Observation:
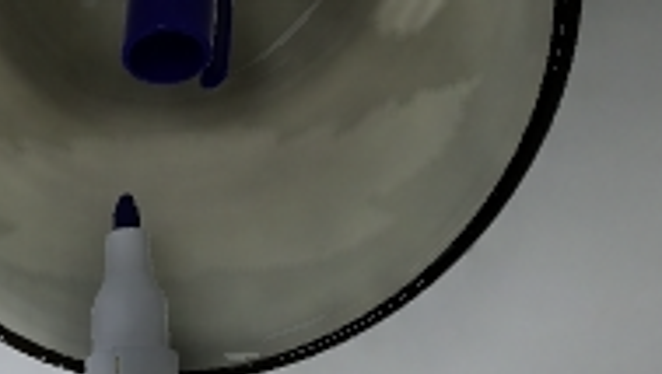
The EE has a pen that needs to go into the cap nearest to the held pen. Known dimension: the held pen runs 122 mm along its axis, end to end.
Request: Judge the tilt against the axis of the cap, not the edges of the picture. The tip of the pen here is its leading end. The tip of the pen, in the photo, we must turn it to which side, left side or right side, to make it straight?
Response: right
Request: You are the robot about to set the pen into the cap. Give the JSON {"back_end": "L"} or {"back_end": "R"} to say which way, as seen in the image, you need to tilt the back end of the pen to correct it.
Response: {"back_end": "L"}
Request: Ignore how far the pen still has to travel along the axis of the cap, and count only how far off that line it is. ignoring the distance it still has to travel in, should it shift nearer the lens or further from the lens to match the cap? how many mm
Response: further from the lens, 3.2 mm
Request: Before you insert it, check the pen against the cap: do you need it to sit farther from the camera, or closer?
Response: Farther
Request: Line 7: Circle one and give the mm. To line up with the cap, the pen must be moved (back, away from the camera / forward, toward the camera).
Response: Back, away from the camera, 3.2 mm
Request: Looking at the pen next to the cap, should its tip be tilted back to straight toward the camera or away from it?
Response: Its tip should be tilted back away from the camera.
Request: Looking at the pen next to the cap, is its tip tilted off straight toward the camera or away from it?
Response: Its tip is tilted off toward the camera.
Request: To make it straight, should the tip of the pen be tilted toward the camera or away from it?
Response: The tip should be tilted 3° away from the camera.
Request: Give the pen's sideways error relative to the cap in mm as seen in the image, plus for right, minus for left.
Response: -4.7 mm
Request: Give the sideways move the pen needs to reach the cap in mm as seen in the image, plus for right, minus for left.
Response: +4.7 mm
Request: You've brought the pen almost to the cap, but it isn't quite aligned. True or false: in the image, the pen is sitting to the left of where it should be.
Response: True
